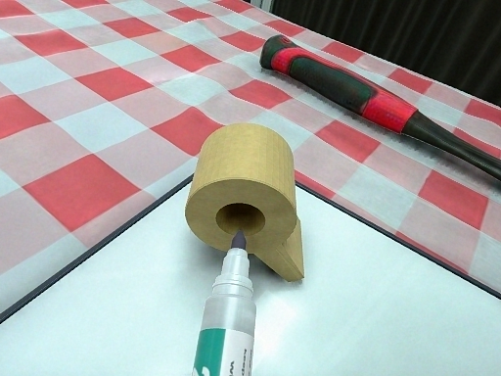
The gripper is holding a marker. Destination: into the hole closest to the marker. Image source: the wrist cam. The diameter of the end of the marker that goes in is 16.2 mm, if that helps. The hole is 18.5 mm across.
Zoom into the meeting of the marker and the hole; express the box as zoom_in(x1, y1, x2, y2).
zoom_in(90, 90, 350, 350)
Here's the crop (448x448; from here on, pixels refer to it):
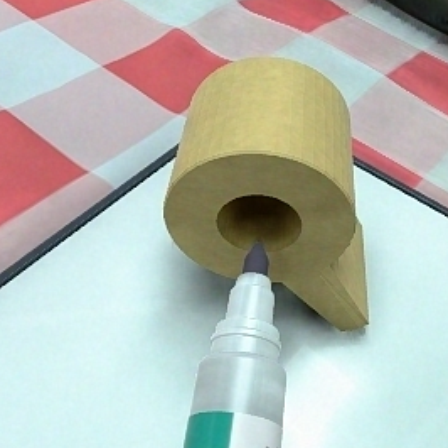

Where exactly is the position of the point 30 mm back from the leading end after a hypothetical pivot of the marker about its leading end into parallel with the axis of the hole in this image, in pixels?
(245, 378)

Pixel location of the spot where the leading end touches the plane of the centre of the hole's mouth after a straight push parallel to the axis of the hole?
(260, 225)

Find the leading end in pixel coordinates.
(259, 242)

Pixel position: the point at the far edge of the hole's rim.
(256, 252)

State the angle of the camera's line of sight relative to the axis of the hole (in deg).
48°

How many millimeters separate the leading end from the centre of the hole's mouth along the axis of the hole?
4.8 mm

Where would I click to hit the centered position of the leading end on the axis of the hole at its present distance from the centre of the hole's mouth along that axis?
(257, 242)

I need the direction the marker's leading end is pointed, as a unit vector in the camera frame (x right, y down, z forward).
[0.09, -0.79, 0.61]

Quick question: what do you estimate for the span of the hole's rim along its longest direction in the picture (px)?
86 px

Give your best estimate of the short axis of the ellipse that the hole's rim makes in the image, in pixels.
57 px

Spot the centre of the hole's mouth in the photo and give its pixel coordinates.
(259, 225)

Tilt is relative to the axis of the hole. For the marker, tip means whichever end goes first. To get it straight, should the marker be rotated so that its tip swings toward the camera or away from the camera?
Away from the camera

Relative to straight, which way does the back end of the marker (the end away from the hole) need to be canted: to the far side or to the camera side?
Camera side

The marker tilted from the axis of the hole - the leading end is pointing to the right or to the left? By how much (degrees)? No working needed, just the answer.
Right, 2°

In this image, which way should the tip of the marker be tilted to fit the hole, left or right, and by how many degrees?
Left, 2 degrees
